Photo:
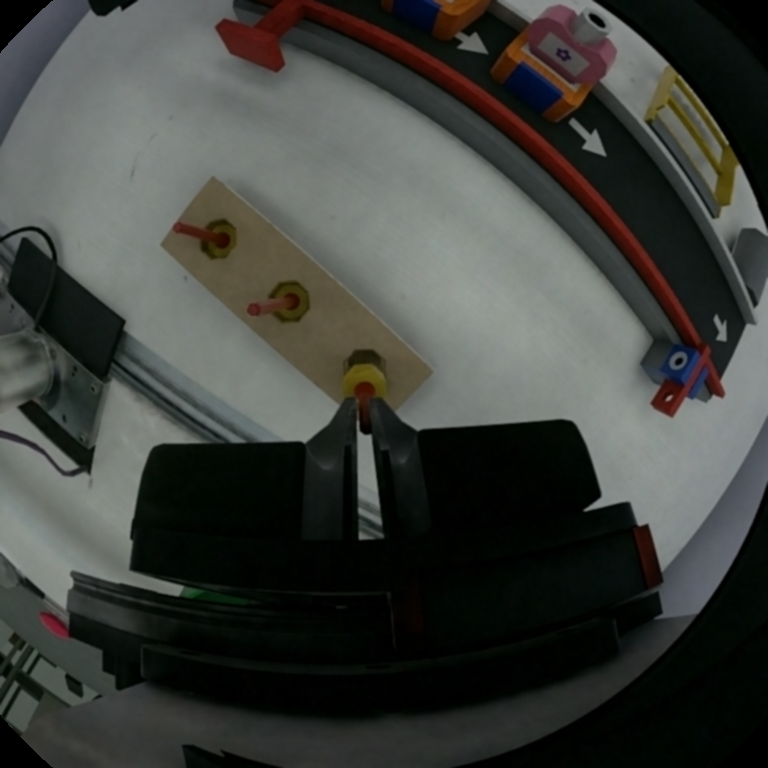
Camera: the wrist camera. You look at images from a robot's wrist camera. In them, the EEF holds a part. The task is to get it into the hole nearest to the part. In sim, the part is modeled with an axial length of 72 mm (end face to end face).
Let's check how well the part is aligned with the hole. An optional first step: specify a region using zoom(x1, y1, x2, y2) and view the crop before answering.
zoom(320, 290, 430, 400)
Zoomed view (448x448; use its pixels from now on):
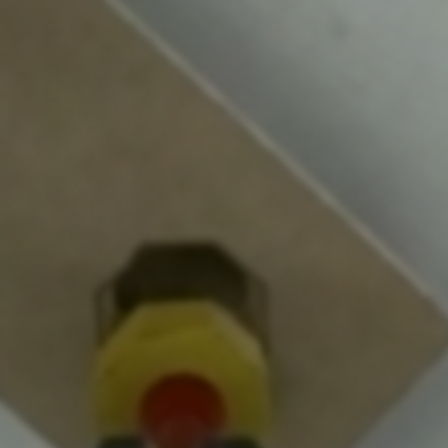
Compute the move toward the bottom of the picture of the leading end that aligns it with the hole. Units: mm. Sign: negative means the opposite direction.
1
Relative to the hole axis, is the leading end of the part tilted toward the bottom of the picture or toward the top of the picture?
up
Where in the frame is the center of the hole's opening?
(183, 323)
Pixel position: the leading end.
(178, 339)
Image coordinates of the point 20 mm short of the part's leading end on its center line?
(180, 386)
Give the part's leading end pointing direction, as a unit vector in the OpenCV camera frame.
[-0.07, -0.33, 0.94]
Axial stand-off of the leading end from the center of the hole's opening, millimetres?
Can't tell exactly from nearly end-on: probably 0 to 17 mm. A side view would settle it.
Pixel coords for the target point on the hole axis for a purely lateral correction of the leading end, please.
(184, 343)
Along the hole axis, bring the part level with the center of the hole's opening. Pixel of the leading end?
(177, 319)
